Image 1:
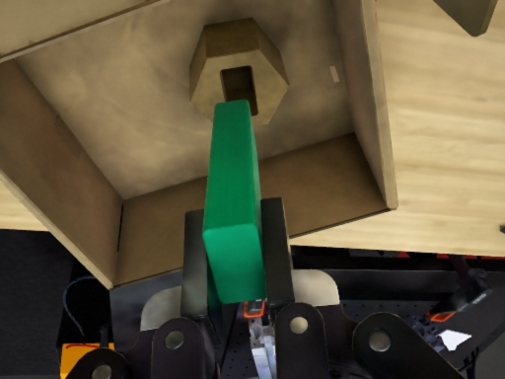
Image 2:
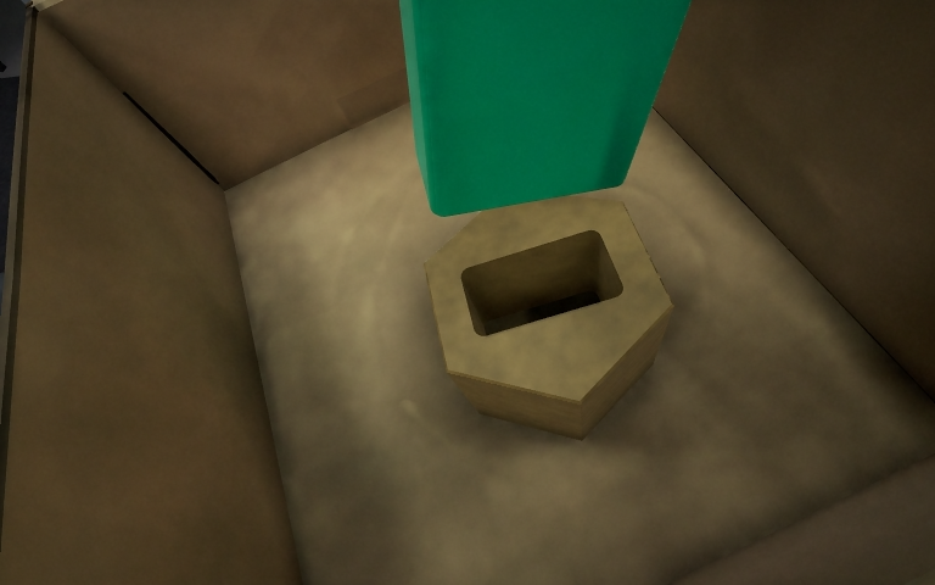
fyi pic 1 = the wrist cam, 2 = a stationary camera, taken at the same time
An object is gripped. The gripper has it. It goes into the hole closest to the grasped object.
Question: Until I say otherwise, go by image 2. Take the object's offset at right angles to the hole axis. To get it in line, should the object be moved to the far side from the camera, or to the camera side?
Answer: To the camera side, 3.9 mm.
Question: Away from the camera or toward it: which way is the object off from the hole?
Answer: away
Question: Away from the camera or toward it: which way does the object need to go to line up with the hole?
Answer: toward
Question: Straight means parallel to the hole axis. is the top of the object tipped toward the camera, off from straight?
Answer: no
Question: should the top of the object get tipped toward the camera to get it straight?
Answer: yes
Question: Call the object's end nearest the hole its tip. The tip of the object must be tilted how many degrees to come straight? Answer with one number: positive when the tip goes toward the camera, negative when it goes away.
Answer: -4°
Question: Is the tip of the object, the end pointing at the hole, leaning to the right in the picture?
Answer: No
